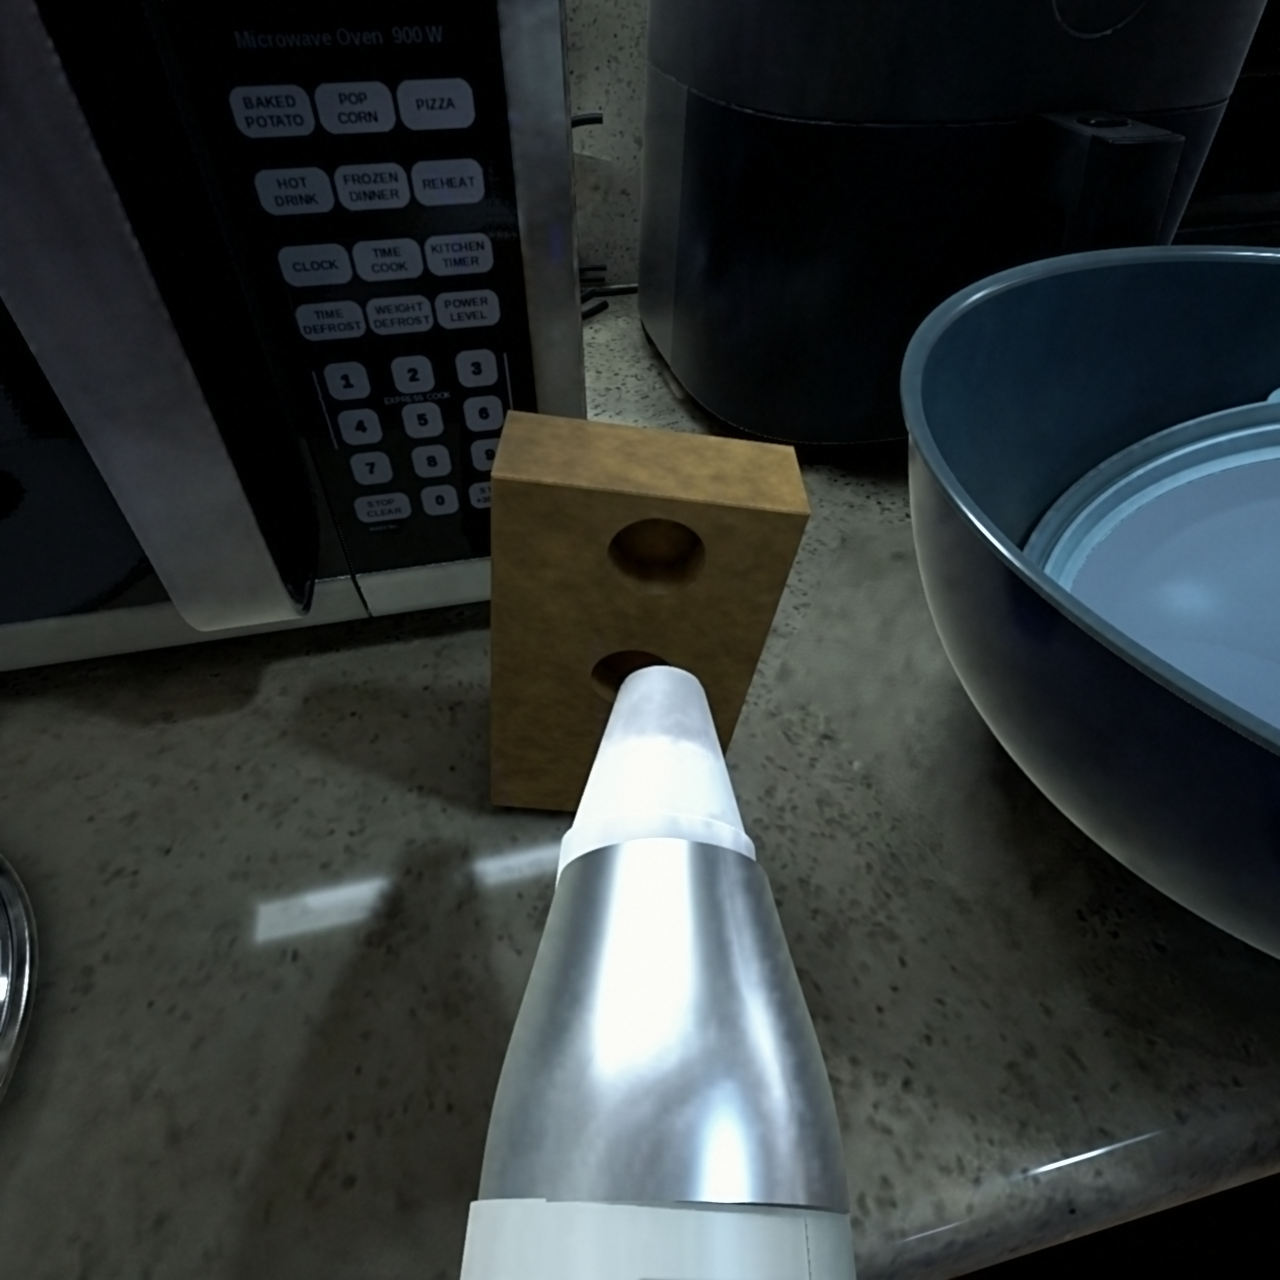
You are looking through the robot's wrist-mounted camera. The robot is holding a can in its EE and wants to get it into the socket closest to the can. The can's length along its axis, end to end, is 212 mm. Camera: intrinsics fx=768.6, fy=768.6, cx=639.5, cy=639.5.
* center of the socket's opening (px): (656, 557)
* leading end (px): (662, 683)
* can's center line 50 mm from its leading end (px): (658, 912)
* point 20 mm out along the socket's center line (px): (657, 615)
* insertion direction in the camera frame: [0.01, -0.70, 0.72]
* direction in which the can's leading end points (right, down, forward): [0.03, -0.78, 0.63]
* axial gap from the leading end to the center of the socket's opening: 30 mm
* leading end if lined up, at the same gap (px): (657, 646)
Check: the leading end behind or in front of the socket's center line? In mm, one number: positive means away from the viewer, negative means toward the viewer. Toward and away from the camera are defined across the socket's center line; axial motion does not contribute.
11
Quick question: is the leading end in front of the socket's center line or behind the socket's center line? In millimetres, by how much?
behind, 11 mm
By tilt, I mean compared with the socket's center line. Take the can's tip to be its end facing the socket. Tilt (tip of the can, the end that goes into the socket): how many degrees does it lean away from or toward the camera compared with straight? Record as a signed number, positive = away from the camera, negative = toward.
-6.8°
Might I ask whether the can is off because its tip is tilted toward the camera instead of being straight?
Yes
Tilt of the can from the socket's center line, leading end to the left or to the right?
right
